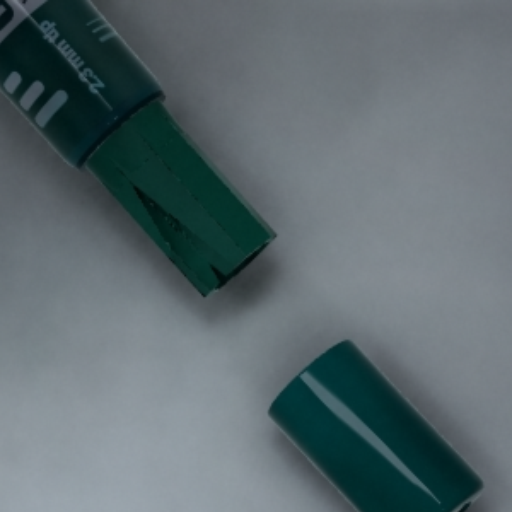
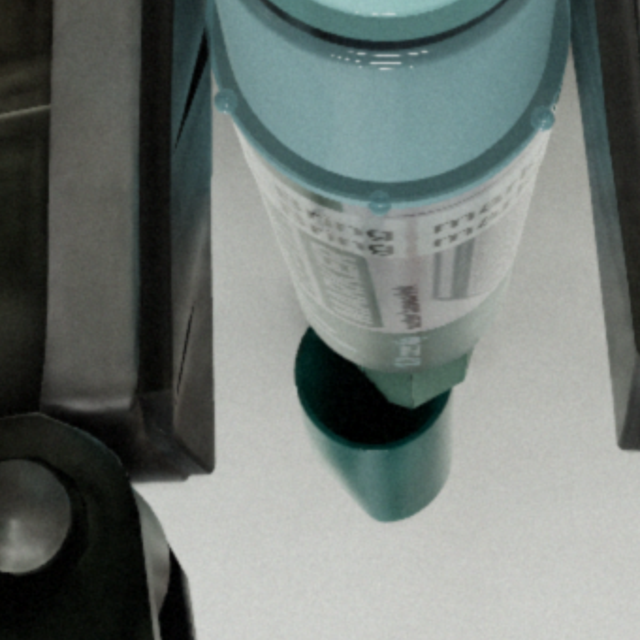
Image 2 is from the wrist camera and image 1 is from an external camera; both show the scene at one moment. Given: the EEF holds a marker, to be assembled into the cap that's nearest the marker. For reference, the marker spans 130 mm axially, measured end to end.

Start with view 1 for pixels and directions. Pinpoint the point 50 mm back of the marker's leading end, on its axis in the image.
(35, 35)

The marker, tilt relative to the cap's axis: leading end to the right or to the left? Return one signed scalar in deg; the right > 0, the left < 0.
-1

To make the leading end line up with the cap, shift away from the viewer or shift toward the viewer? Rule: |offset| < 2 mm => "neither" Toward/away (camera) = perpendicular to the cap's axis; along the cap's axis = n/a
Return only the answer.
away

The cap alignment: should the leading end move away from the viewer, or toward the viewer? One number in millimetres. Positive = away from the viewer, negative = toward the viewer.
+2

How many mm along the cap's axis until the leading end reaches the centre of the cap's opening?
20 mm

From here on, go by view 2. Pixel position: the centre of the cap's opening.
(374, 369)

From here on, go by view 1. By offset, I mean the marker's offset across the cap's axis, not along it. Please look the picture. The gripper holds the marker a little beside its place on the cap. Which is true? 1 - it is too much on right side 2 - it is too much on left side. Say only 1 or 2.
1

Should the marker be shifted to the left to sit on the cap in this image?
Yes

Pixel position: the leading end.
(240, 266)

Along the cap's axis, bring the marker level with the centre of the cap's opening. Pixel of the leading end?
(326, 358)

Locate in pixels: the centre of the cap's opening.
(309, 377)

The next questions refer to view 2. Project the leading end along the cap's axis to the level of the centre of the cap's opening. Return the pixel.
(407, 395)

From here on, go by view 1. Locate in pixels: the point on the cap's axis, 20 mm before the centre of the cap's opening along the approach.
(225, 287)

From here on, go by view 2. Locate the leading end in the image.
(404, 331)

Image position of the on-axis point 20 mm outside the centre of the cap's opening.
(369, 306)

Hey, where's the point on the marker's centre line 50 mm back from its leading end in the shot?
(398, 212)

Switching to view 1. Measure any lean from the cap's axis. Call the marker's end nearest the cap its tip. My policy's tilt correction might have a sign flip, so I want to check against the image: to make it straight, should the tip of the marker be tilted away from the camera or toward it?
The tip should be tilted toward the camera.
